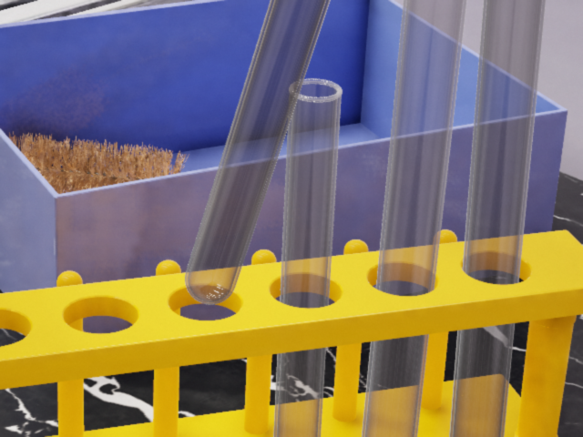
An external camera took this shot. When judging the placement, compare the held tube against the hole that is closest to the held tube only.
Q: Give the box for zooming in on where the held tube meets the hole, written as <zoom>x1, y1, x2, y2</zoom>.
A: <zoom>80, 70, 400, 390</zoom>
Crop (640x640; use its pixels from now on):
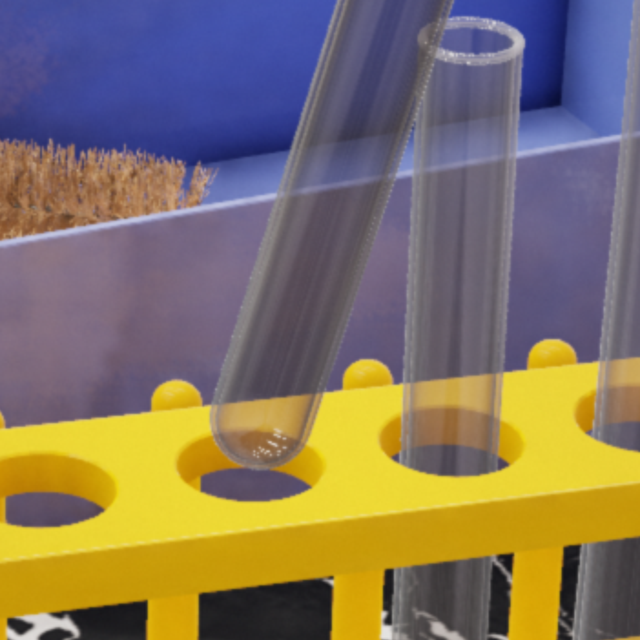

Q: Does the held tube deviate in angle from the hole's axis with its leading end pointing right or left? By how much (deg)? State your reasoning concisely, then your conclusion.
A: Leading end at x=248, y=458
50 mm back along its center line: x=339, y=175
If it were straight, that would be at x=257, y=148
The difference has a component of 82.7 px right
At about 7.14 px/mm, that's 82.7 / 7.14 = 11.6 mm
Its rear end leans asin(11.6 / 50) = 13° that way, so its leading end points left
Final answer: Left, 13 degrees

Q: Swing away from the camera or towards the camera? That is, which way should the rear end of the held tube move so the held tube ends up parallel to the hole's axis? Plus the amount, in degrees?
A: Away, 6 degrees

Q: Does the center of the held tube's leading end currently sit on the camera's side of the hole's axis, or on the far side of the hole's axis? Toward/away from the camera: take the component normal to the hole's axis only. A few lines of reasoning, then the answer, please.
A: Leading end at x=248, y=458, hole at x=250, y=463
Gap along the axis ≈ 5.9 mm
Pushed straight in, it lands at x=247, y=493
Its miss has a component of 29.8 px towards the camera
Scale that way ≈ 3.32 px/mm
Offset = 29.8 / 3.32 = 9.0 mm
Final answer: Camera's side
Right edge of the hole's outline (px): x=324, y=465
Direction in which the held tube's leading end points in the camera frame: [-0.28, 0.82, 0.51]
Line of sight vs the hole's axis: 61 degrees
